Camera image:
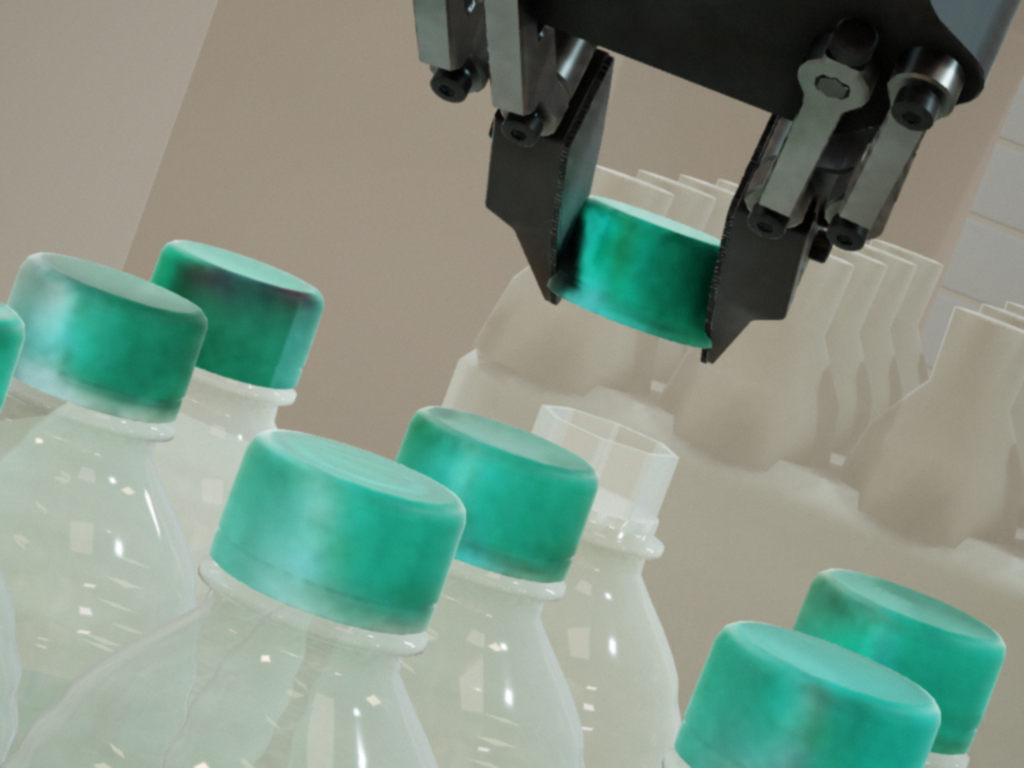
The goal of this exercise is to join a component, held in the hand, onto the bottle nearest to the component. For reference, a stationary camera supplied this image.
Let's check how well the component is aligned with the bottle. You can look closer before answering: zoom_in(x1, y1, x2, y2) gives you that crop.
zoom_in(460, 160, 810, 510)
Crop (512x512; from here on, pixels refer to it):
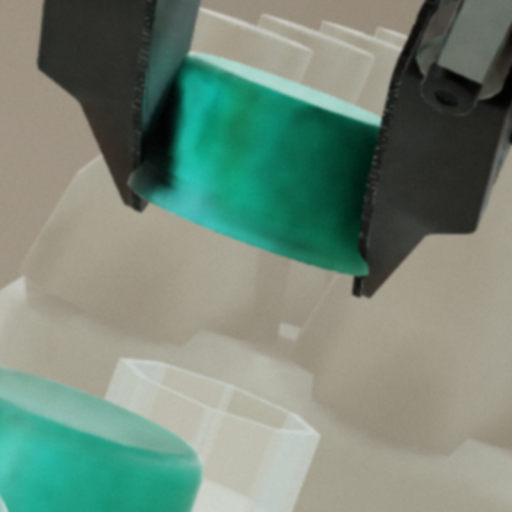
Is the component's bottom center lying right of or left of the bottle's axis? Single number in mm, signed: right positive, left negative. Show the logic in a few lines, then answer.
Bottom at (247, 231), bottle at (220, 396)
Gap along the axis ≈ 19.1 mm
Pushed straight on, it lands at (191, 380)
Its miss has a component of 32.8 px left
Scale that way ≈ 8.42 px/mm
Offset = 32.8 / 8.42 = 3.9 mm
Answer: -3.9
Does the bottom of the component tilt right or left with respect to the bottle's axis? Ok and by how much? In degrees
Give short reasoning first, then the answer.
Bottom at (247, 231)
10 mm back along its center line: (277, 152)
If it were straight, that would be at (277, 152)
The difference has a component of 0.3 px left
At about 8.45 px/mm, that's 0.3 / 8.45 = 0.0 mm
Its back end leans asin(0.0 / 10) = 0° that way
Answer: 0°
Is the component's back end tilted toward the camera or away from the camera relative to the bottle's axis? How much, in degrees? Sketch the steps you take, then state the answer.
Bottom at (247, 231)
10 mm back along its center line: (277, 152)
If it were straight, that would be at (277, 152)
The difference has a component of 0.1 px away from the camera
At about 0.74 px/mm, that's 0.1 / 0.74 = 0.1 mm
Its back end leans asin(0.1 / 10) = 1° that way, so its bottom points toward the camera
Answer: Away, 1°
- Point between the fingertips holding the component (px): (255, 239)
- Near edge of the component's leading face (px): (242, 243)
